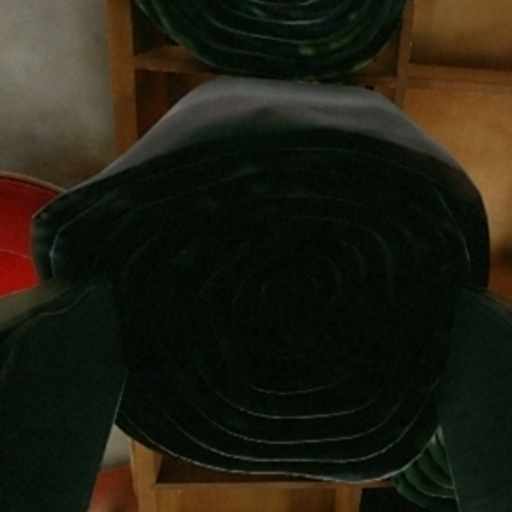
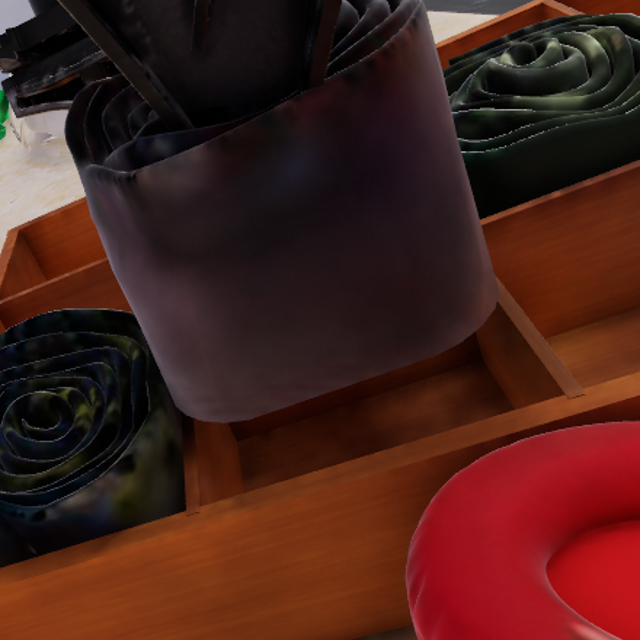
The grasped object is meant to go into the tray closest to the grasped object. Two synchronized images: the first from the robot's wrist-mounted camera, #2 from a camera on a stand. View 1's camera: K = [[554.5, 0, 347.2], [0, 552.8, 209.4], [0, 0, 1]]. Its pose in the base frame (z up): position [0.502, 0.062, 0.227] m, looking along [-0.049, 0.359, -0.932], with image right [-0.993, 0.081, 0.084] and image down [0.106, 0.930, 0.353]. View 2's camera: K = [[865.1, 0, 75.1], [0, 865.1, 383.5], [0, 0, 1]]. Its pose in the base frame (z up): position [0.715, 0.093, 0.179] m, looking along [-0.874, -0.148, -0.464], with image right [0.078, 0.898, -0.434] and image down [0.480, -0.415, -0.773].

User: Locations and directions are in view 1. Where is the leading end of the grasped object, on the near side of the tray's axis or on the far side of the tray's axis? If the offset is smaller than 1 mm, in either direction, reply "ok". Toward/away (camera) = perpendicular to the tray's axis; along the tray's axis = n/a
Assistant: Near side
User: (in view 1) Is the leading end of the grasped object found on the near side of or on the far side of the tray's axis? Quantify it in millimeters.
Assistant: Near side, 1.8 mm
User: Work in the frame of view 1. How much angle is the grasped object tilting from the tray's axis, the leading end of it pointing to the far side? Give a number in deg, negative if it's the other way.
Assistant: 1
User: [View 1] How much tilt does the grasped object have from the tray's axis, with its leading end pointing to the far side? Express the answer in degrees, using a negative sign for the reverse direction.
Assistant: 1
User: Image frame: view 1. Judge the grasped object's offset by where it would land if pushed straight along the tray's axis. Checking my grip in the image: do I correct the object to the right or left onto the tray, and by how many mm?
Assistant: Left, 7.9 mm
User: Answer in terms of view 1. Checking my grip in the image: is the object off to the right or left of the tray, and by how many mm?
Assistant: Right, 7.9 mm
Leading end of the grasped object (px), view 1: (288, 208)
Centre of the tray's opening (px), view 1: (264, 199)
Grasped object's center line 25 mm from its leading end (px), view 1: (287, 239)
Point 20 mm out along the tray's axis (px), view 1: (261, 221)
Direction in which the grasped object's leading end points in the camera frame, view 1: [-0.09, -0.34, 0.94]
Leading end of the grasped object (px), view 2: (314, 311)
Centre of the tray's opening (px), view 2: (337, 358)
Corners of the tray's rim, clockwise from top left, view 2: (186, 335), (451, 237), (565, 394), (199, 506)
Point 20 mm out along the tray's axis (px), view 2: (314, 296)
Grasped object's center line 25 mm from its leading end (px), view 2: (282, 230)
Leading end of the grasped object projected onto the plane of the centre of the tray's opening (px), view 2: (327, 345)
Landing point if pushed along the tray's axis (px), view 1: (289, 197)
